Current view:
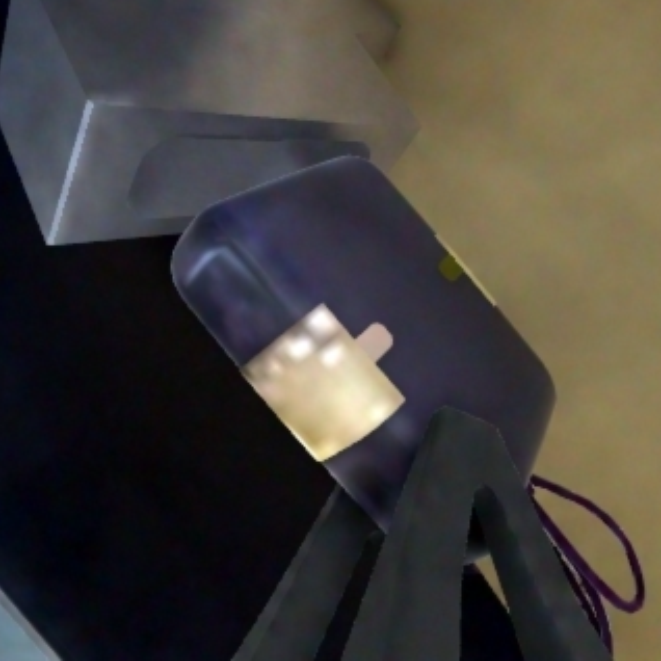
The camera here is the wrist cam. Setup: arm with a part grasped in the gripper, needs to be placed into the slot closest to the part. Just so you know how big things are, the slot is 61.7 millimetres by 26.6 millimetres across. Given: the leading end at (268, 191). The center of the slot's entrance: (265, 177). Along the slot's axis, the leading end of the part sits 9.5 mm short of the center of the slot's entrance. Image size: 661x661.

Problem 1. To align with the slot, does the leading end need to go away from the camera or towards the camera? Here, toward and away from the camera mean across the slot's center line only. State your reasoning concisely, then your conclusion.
Leading end at (268, 191), slot at (265, 177)
Gap along the axis ≈ 9.5 mm
Pushed straight in, it lands at (250, 161)
Its miss has a component of 20.7 px towards the camera
Scale that way ≈ 2.49 px/mm
Offset = 20.7 / 2.49 = 8.3 mm
Answer: Away
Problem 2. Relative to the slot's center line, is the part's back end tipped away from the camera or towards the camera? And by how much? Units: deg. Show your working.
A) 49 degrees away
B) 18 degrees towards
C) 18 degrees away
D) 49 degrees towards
If it were straight, the part would be seen about 57° from end-on
It's seen about 75° from end-on
Its back end leans 75 - 57 = 18° away from the camera, so its leading end points towards the camera
Answer: C
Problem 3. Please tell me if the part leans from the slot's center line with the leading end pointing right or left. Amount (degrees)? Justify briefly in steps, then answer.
Leading end at (268, 191)
50 mm back along its center line: (408, 358)
If it were straight, that would be at (376, 378)
The difference has a component of 39.5 px right
At about 4.75 px/mm, that's 39.5 / 4.75 = 8.3 mm
Its back end leans asin(8.3 / 50) = 10° that way, so its leading end points left
Answer: 10 degrees left
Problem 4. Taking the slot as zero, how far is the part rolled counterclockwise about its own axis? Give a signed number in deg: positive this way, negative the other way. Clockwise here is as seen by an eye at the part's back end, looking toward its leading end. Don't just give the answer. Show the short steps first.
Across its leading end, its midline runs from (250, 212) to (286, 169)
Matched to the slot, that would run from (252, 212) to (285, 169)
So it's rolled about 3° clockwise
Answer: -3
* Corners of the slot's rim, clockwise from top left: (151, 132), (381, 142), (337, 205), (117, 221)
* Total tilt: 20 degrees
